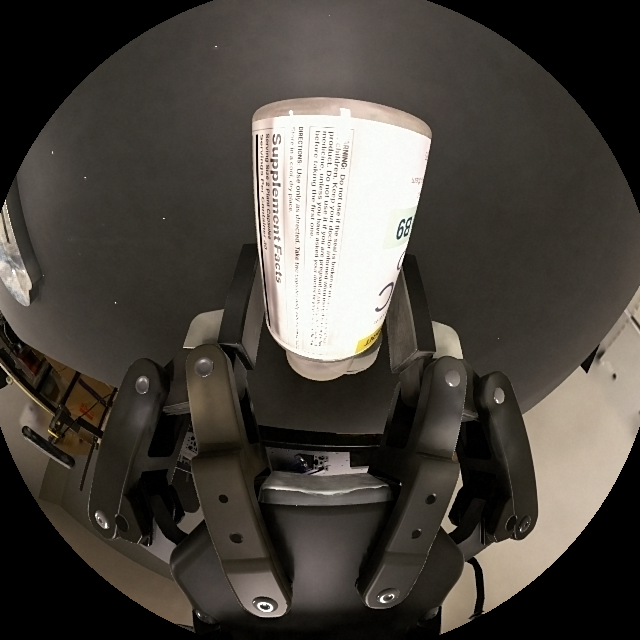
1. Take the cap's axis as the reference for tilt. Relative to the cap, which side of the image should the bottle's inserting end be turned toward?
Right

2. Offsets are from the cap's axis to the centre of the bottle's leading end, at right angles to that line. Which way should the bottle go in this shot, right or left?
It should go right.

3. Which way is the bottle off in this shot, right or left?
It's off to the left.

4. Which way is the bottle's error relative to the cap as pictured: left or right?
Left

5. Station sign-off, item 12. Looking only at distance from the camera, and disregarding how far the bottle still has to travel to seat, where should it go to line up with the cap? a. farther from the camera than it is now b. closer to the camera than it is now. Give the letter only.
a

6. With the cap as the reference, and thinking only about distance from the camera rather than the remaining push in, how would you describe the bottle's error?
Closer to the camera than the target
